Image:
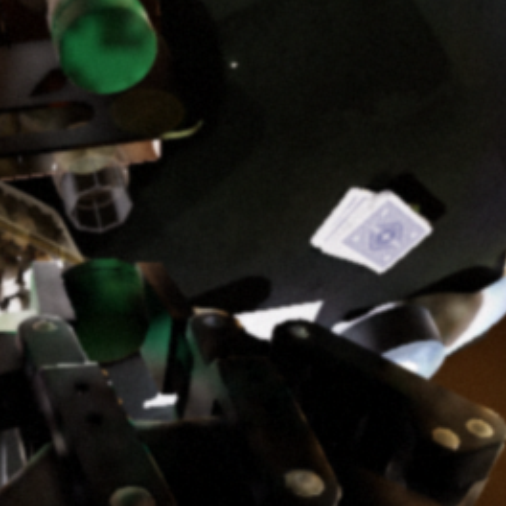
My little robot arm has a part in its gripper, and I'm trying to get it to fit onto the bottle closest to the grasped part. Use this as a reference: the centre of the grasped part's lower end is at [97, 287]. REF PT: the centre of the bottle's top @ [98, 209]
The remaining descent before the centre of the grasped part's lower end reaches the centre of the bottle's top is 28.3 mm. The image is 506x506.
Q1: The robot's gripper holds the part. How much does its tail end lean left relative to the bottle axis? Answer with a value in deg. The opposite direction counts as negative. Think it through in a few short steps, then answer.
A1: Leading end at [97, 287]
10 mm back along its center line: [101, 316]
If it were straight, that would be at [102, 315]
The difference has a component of 1.1 px left
At about 3.68 px/mm, that's 1.1 / 3.68 = 0.3 mm
Its tail end leans asin(0.3 / 10) = 2° that way, so its leading end points right
So: 2
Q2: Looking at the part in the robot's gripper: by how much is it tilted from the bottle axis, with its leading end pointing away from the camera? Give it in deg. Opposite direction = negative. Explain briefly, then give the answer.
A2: Leading end at [97, 287]
10 mm back along its center line: [101, 316]
If it were straight, that would be at [102, 315]
The difference has a component of 0.0 px away from the camera
At about 2.09 px/mm, that's 0.0 / 2.09 = 0.0 mm
Its tail end leans asin(0.0 / 10) = 0° that way
So: 0
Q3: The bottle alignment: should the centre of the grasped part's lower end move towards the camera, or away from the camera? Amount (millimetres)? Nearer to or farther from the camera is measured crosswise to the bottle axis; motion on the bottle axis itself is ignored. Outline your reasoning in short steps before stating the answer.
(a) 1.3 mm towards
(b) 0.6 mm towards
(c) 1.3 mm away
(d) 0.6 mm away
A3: Leading end at [97, 287], bottle at [98, 209]
Gap along the axis ≈ 28.3 mm
Pushed straight on, it lands at [83, 215]
Its miss has a component of 3.0 px away from the camera
Scale that way ≈ 2.24 px/mm
Offset = 3.0 / 2.24 = 1.3 mm
So: a
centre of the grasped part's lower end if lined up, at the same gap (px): [114, 280]
